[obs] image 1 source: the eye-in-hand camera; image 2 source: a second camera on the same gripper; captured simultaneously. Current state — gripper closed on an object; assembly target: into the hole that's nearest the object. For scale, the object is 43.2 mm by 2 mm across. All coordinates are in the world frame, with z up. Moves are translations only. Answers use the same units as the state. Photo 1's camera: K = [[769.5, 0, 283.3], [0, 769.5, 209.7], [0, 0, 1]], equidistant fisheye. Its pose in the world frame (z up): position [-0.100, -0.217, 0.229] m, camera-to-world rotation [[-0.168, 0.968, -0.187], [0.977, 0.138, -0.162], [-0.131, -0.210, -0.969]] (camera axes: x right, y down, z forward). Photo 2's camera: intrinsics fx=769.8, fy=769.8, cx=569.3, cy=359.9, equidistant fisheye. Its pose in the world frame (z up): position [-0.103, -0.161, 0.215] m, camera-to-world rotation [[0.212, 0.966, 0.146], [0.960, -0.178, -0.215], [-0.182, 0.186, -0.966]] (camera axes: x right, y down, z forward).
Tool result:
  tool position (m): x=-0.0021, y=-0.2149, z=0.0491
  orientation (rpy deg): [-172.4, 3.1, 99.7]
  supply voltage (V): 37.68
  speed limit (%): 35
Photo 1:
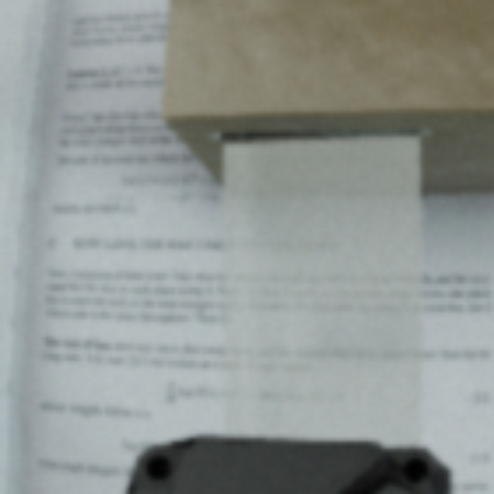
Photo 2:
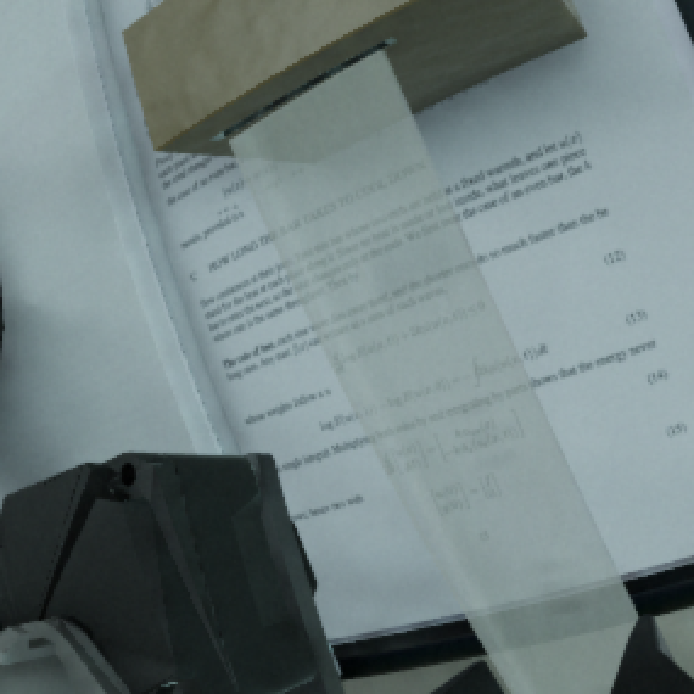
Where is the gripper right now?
x=-0.0021, y=-0.2149, z=0.0491
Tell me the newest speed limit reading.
35%
